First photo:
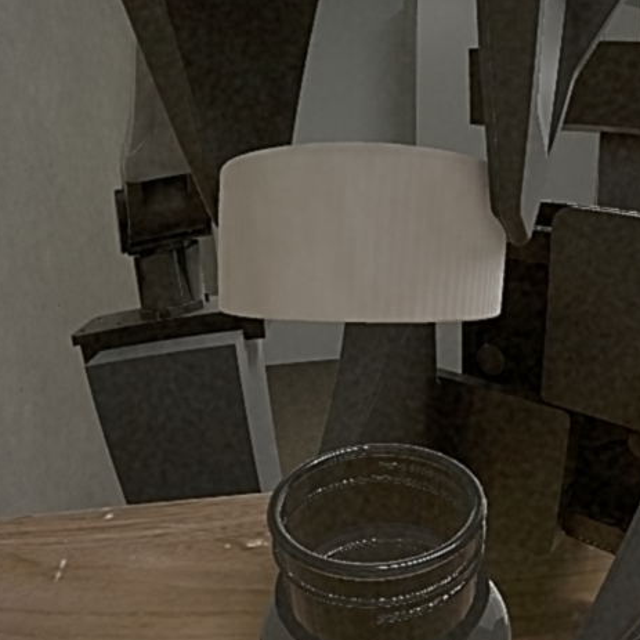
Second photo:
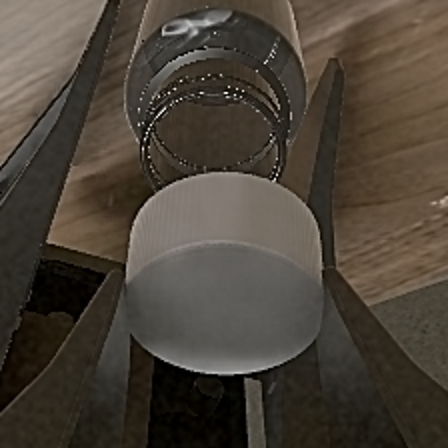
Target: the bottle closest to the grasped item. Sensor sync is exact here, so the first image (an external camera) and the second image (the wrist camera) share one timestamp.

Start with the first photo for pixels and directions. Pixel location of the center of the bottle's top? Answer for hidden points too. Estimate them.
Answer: [375, 495]
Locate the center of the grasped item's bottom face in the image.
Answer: [359, 303]
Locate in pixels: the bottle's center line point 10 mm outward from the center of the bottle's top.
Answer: [371, 436]
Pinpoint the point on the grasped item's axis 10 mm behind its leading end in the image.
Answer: [362, 229]
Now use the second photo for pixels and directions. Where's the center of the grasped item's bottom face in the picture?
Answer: [224, 245]
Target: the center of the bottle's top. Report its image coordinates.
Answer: [212, 157]
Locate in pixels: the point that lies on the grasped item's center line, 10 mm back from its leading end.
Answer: [223, 282]
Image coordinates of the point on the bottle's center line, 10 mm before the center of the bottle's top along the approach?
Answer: [211, 180]
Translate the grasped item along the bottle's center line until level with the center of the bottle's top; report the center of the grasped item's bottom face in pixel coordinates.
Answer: [225, 174]
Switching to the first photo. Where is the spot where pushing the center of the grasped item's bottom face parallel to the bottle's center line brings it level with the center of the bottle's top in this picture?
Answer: [368, 477]
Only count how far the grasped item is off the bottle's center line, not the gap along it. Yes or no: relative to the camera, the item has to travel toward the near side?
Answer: Yes
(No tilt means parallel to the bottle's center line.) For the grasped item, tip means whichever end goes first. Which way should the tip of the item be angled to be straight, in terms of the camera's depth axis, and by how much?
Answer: Away from the camera, 8°
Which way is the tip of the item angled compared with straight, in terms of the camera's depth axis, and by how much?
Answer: Toward the camera, 8°
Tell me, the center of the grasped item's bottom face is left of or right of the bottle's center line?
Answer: Left
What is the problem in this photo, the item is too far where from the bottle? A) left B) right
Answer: A
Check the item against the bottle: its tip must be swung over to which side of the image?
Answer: Right
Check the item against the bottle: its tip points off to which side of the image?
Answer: Left
